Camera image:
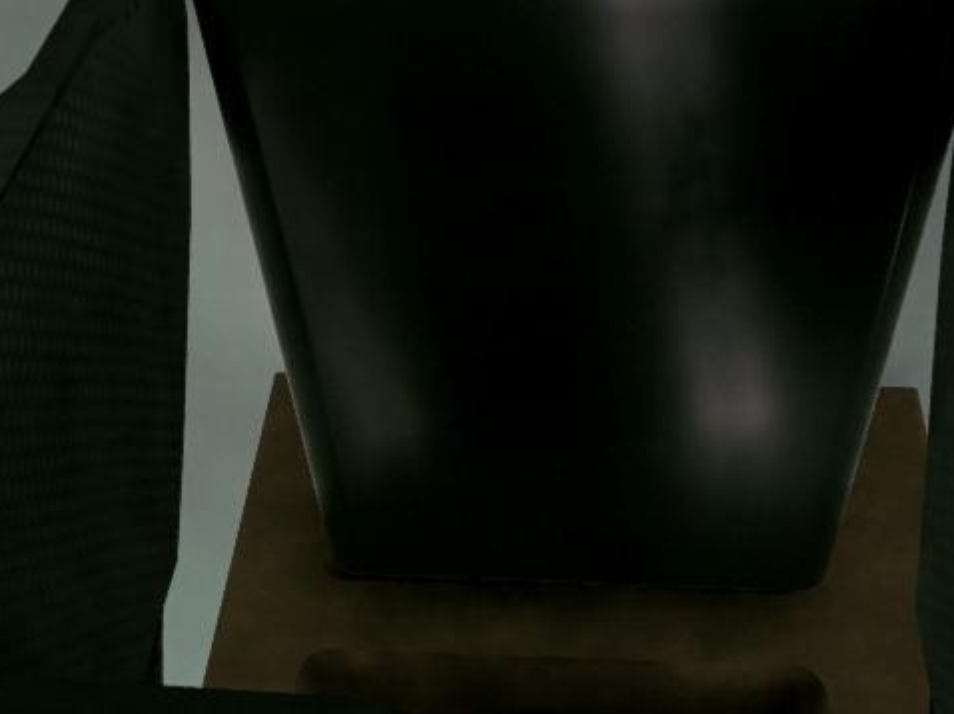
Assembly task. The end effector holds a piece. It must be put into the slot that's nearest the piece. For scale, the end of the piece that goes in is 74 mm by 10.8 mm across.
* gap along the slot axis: 6 mm
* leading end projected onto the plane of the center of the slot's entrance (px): [574, 586]
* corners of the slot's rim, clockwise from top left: [327, 503], [806, 517], [815, 595], [314, 578]
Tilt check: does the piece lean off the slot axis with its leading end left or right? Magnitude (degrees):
right, 1 degree
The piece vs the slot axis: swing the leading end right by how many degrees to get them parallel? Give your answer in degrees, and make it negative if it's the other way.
-1
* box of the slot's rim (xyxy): [314, 503, 815, 595]
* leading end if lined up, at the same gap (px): [564, 524]
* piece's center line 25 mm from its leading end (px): [576, 459]
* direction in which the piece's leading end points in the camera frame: [0.04, 0.63, 0.78]
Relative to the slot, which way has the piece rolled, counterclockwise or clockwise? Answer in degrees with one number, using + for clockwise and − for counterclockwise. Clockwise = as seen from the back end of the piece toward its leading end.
1
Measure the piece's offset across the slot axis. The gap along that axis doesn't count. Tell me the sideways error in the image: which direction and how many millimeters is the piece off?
Right, 2 mm
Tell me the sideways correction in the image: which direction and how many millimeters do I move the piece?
Left, 2 mm
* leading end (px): [575, 564]
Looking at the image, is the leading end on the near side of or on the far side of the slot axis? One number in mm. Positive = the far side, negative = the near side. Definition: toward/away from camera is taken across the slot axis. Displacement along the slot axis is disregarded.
-7
